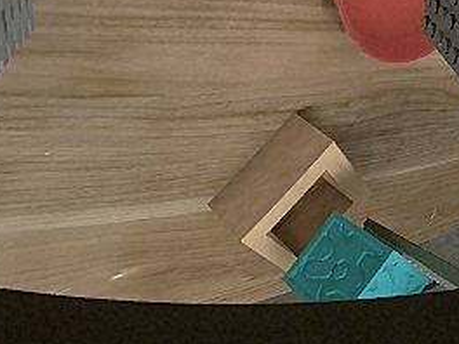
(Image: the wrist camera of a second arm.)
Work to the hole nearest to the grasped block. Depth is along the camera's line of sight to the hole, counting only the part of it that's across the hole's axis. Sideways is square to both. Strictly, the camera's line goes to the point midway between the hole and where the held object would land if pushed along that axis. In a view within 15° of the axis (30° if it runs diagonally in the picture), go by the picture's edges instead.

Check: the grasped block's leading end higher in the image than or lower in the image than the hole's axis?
Lower

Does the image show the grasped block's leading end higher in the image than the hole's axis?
No

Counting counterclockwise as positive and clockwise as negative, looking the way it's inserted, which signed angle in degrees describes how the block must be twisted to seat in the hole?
-4.3°

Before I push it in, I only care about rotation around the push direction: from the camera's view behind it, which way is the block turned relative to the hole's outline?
Counterclockwise

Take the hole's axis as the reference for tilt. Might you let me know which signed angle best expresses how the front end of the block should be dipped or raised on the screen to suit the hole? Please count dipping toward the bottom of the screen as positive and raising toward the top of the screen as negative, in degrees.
-3.2°

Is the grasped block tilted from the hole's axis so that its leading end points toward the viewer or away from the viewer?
Away

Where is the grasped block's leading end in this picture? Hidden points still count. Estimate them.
(330,259)

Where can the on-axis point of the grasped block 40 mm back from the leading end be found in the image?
(374,293)

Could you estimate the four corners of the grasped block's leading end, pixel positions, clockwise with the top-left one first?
(334,210), (375,240), (327,303), (281,279)

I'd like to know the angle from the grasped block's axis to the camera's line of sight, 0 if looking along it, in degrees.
51.3 degrees

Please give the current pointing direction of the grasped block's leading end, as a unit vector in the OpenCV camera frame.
[-0.46, -0.17, 0.87]

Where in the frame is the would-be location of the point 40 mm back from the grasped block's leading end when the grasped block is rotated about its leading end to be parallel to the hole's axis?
(376,300)

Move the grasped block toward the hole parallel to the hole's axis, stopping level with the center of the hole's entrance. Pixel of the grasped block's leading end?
(301,233)
